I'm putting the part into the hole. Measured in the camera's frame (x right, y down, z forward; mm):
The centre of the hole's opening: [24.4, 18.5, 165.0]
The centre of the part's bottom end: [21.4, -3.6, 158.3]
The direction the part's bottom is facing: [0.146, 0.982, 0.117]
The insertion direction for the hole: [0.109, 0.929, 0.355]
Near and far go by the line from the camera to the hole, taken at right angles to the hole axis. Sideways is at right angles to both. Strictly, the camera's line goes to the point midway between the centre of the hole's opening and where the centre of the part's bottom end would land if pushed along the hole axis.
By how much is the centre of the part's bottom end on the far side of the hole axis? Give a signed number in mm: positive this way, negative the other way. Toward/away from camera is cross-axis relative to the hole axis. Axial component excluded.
1.5
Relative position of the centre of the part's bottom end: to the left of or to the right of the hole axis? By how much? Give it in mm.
Left, 0.7 mm
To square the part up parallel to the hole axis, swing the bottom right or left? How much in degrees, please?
Left, 4°
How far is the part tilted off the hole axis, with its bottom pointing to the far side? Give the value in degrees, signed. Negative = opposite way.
-14
